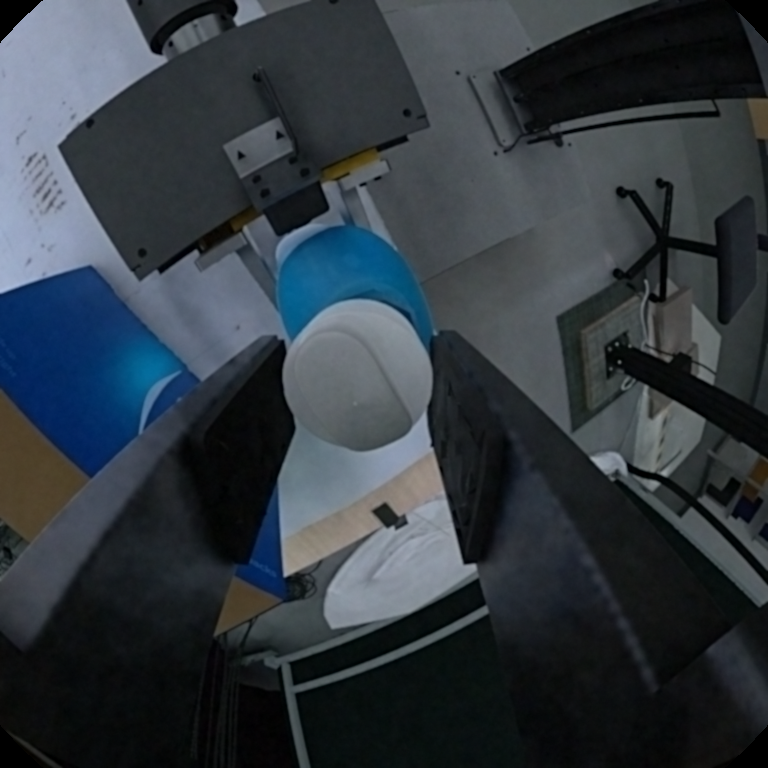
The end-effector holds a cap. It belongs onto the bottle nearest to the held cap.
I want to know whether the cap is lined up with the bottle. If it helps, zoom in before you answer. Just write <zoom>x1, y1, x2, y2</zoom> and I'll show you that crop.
<zoom>270, 230, 520, 480</zoom>
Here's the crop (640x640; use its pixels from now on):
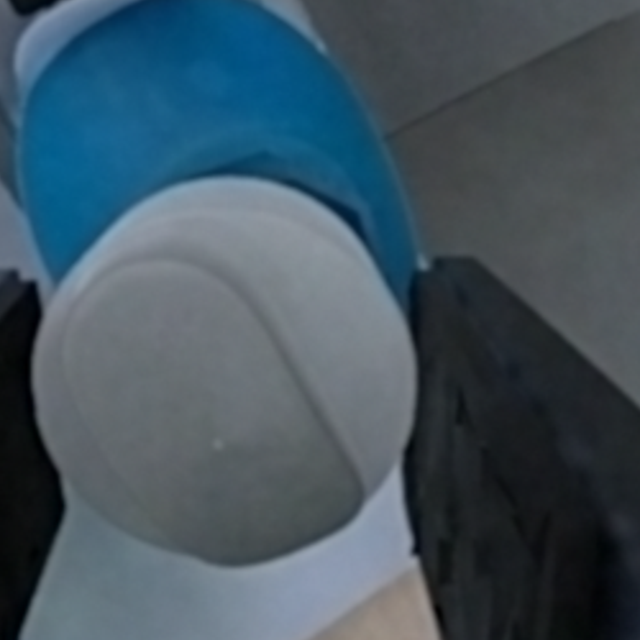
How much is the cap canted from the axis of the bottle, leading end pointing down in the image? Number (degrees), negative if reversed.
1.4
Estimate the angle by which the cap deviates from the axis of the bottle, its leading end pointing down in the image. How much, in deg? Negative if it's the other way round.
1.4
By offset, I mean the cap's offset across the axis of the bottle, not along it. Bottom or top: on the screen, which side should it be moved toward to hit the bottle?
top
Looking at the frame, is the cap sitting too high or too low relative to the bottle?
Too low
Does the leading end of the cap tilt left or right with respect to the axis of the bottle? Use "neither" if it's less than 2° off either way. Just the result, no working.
Right
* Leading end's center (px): [230, 336]
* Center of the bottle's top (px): [281, 281]
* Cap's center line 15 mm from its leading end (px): [223, 394]
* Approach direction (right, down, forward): [-0.28, -0.39, 0.88]
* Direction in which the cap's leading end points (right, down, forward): [-0.02, -0.39, 0.92]
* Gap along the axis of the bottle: 13.5 mm
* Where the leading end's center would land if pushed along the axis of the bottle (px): [203, 295]
